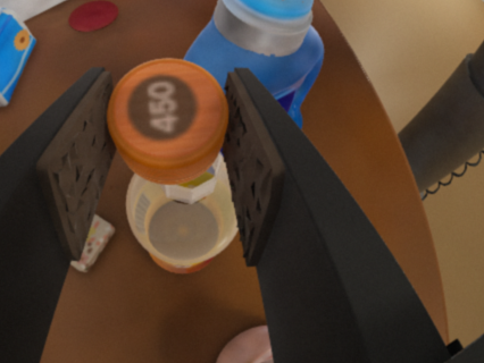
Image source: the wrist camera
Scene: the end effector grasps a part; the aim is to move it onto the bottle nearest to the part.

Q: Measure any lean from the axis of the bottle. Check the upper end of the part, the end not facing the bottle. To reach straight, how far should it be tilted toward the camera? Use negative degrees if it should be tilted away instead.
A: -9°
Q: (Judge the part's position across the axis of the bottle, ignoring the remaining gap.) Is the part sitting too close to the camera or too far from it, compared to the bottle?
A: Too close
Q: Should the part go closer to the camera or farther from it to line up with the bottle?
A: Farther
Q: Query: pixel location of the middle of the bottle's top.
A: [188, 159]
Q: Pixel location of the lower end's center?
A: [169, 133]
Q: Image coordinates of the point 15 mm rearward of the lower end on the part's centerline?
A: [167, 112]
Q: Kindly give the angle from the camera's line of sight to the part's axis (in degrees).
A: 21°
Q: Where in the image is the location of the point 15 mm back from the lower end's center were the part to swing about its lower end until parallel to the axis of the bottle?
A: [168, 105]
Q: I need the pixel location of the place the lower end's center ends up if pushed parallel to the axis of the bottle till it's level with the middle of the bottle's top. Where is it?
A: [171, 164]
